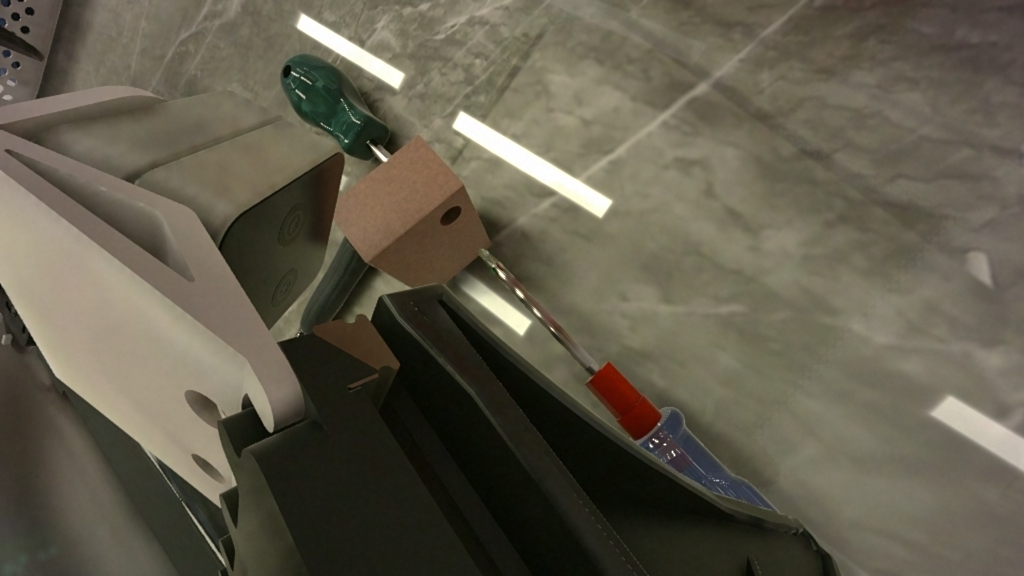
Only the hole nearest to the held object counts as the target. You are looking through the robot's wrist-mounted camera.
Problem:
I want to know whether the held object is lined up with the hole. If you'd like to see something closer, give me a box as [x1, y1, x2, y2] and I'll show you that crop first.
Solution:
[420, 160, 570, 310]
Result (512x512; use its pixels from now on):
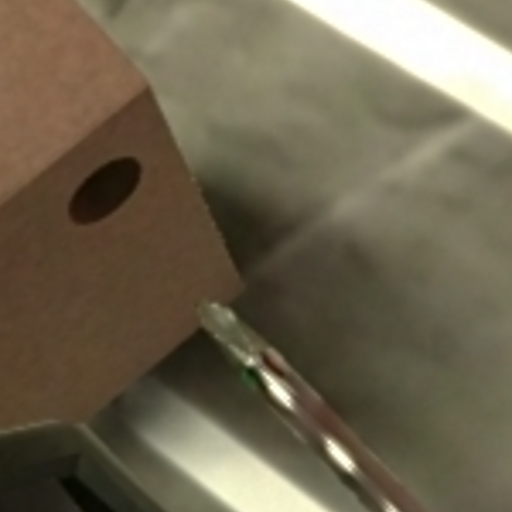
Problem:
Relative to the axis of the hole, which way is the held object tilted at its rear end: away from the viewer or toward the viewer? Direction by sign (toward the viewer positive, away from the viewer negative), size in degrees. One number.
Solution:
2
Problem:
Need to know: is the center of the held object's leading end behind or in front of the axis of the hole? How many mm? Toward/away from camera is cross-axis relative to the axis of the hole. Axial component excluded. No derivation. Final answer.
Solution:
behind, 3.1 mm
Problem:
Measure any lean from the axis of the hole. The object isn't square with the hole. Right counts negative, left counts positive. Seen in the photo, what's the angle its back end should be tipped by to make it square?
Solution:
2°
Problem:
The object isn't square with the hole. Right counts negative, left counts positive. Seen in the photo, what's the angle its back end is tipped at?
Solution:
-2°
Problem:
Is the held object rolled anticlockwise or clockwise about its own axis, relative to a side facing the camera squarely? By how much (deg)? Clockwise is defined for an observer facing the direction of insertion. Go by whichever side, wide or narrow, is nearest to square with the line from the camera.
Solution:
Unclear from this view: somewhere between 22° clockwise and 17° anticlockwise. A closer look or another angle would help.
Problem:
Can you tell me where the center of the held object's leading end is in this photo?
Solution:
(199, 302)
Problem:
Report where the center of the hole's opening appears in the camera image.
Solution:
(105, 191)
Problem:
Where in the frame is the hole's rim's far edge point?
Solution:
(119, 207)
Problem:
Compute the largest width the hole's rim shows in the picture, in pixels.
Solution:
90 px
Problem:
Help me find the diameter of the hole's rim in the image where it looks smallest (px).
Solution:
44 px
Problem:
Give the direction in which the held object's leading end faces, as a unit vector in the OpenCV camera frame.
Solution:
[-0.66, -0.70, 0.27]
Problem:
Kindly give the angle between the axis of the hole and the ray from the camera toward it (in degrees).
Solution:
62°
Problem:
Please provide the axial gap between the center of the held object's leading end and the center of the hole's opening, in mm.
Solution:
15.6 mm
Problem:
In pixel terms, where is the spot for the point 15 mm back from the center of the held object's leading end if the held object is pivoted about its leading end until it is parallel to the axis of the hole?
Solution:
(287, 402)
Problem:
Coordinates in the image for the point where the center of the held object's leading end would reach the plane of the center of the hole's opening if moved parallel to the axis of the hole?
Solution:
(113, 203)
